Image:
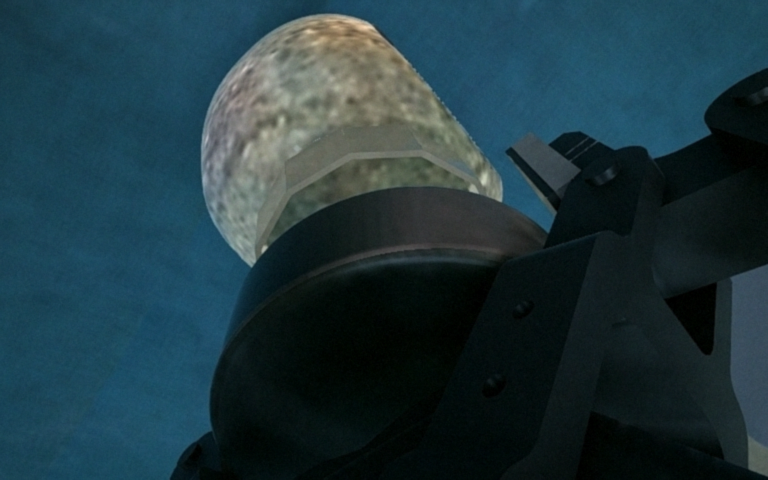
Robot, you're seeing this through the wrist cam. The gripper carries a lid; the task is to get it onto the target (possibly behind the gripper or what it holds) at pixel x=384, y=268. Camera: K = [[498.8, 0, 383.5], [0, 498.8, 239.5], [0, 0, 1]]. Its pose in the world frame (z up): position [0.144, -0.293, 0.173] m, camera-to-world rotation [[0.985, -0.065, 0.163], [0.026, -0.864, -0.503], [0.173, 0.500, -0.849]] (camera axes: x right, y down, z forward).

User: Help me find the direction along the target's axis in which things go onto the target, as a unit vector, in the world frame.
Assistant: [0.00, 0.00, -1.00]
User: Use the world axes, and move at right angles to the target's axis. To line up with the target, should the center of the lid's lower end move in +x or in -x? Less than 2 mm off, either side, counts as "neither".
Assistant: neither
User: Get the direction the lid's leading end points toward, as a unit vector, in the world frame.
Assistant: [0.11, 0.01, -0.99]
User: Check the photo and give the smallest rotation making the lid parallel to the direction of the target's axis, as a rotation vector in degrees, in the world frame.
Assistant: [-1, 6, 0]
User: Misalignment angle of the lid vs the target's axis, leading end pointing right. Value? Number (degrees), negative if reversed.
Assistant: 6
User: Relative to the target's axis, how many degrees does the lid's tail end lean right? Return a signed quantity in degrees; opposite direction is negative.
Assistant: -6
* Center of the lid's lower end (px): (408, 338)
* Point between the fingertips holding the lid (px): (411, 265)
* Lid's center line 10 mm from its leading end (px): (414, 377)
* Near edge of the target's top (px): (348, 155)
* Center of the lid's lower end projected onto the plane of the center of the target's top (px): (385, 268)
